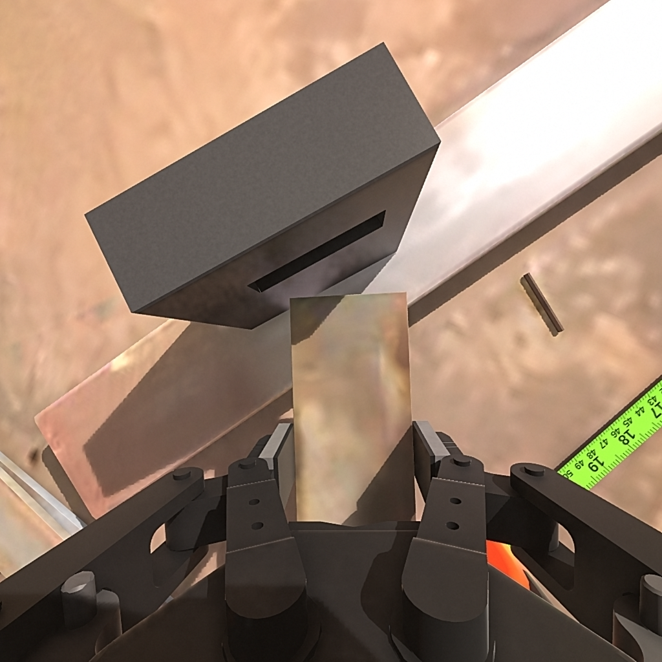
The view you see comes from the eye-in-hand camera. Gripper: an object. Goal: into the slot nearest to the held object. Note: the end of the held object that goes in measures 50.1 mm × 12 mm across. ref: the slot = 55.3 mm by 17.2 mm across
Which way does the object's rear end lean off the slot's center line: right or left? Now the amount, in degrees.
left, 25 deg

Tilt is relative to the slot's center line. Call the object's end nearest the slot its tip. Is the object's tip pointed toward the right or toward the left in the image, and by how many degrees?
Toward the right, 25°

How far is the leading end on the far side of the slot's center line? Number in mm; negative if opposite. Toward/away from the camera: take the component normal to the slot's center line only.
25

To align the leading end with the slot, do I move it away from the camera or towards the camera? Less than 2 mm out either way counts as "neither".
towards

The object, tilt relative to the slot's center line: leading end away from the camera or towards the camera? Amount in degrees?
0 deg

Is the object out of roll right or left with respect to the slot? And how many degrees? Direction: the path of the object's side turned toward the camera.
right, 1 deg

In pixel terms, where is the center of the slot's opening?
[318, 254]

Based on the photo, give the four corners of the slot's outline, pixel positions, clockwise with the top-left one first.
[246, 285], [386, 209], [382, 226], [260, 293]

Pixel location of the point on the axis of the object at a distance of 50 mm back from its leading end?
[353, 410]

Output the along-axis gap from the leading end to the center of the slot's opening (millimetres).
16 mm

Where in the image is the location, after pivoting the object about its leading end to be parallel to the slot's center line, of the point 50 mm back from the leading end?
[402, 398]

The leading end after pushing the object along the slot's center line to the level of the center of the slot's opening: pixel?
[331, 265]
